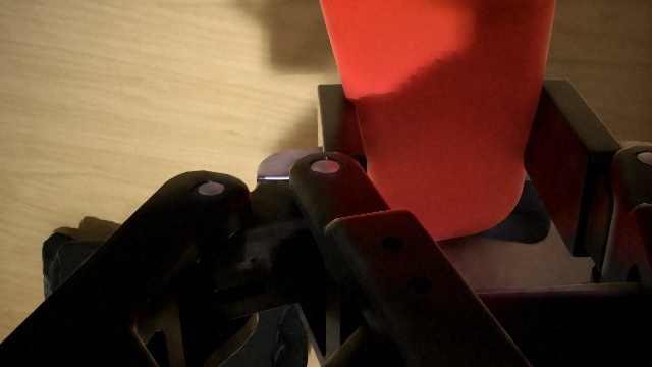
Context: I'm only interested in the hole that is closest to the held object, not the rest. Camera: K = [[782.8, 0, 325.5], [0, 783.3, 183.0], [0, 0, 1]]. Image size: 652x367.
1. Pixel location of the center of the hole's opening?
x=478, y=204
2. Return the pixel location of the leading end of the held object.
x=449, y=216
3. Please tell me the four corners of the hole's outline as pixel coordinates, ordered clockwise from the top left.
x=414, y=166, x=555, y=184, x=548, y=246, x=401, y=225
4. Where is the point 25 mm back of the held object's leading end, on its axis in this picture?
x=446, y=166
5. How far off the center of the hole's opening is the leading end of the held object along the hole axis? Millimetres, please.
1.4 mm
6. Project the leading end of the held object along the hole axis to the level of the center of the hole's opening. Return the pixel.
x=449, y=219
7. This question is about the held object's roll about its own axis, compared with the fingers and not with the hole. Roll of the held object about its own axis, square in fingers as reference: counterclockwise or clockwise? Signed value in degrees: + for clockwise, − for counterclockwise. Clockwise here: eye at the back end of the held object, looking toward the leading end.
-4.8
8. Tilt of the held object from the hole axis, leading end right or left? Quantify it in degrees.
1.2° right
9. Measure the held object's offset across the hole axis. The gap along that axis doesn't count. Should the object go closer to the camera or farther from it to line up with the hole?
Farther
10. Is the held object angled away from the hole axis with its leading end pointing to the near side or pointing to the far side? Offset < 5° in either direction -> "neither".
neither
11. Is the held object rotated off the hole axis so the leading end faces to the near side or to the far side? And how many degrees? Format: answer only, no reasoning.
3.2° to the far side
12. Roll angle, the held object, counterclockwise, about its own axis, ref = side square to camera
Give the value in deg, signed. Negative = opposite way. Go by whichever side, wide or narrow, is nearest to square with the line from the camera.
8.6
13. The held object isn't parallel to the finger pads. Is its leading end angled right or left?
right
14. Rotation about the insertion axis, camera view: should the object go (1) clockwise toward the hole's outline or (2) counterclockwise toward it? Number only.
1
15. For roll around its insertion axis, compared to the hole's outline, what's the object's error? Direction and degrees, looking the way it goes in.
Counterclockwise 20.6°
